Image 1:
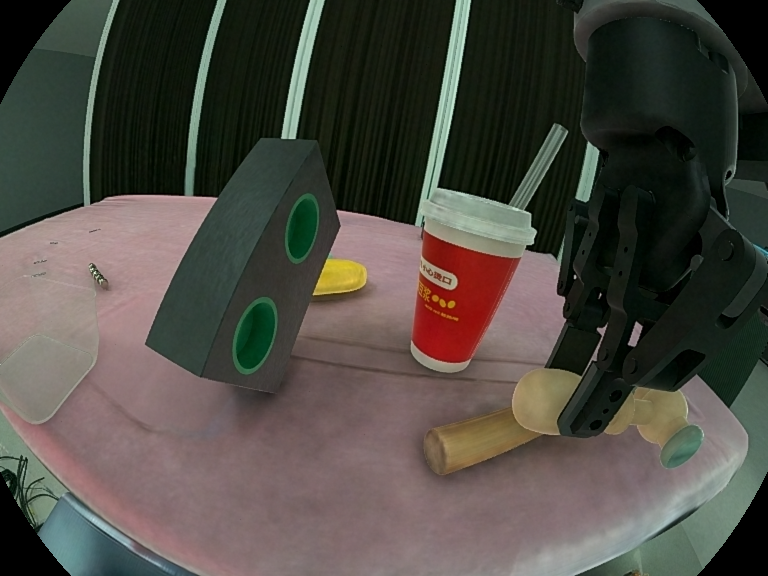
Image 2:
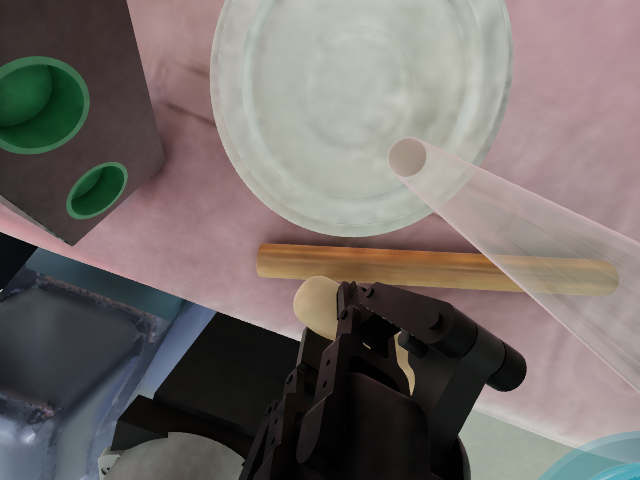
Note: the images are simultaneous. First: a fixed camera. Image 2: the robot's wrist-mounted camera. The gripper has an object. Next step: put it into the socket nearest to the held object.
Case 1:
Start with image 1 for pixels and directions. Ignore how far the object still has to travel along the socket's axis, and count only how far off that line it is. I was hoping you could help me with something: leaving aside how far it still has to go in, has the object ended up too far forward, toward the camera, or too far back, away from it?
back
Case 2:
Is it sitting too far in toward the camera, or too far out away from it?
Too far out away from it
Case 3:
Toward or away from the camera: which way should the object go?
Toward the camera
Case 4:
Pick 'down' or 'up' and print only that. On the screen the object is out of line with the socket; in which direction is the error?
up
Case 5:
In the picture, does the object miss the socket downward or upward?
It misses upward in the picture.
